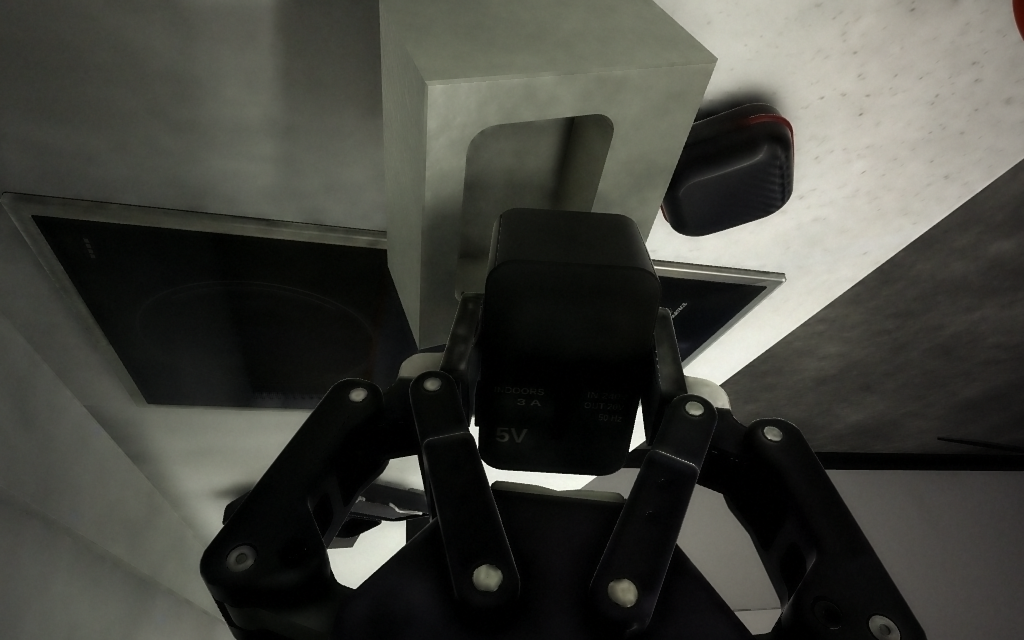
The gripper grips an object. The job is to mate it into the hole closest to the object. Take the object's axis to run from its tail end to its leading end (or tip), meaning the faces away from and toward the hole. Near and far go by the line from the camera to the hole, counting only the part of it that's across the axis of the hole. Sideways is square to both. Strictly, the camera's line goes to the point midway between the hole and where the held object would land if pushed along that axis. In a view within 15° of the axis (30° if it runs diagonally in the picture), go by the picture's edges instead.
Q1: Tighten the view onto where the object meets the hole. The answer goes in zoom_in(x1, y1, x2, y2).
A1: zoom_in(350, 30, 870, 550)
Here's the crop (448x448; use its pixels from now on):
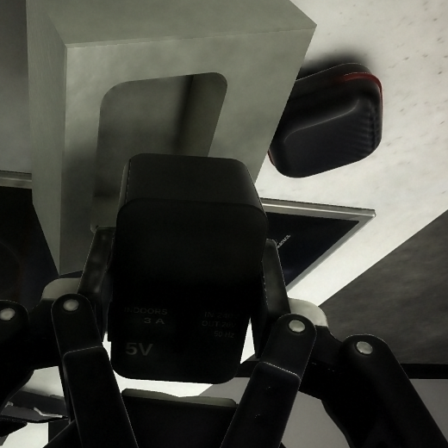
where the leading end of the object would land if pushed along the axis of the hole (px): (156,202)
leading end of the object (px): (178,243)

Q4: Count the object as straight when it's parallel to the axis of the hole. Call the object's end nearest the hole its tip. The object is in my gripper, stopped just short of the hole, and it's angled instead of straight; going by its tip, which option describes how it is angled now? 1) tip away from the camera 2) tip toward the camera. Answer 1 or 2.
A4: 1

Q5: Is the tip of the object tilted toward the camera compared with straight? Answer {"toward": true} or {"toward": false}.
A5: {"toward": false}

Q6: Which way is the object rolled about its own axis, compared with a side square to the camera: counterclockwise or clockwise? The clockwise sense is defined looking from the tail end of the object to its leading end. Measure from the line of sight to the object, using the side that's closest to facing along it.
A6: clockwise

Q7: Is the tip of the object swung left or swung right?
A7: It's swung right.

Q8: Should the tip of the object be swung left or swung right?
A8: It should be swung left.
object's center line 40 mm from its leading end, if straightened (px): (223,323)

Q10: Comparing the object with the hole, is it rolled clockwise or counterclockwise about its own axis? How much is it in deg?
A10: counterclockwise, 1 deg

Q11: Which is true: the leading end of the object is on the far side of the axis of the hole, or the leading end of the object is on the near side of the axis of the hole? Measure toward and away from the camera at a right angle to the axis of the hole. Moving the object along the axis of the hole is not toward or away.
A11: far side

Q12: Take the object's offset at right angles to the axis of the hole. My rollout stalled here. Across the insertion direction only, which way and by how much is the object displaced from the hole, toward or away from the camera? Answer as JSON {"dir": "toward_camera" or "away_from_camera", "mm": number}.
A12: {"dir": "away_from_camera", "mm": 22.5}
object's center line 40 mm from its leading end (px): (183,301)
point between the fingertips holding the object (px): (183,249)
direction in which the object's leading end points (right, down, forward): [0.03, -0.51, 0.86]
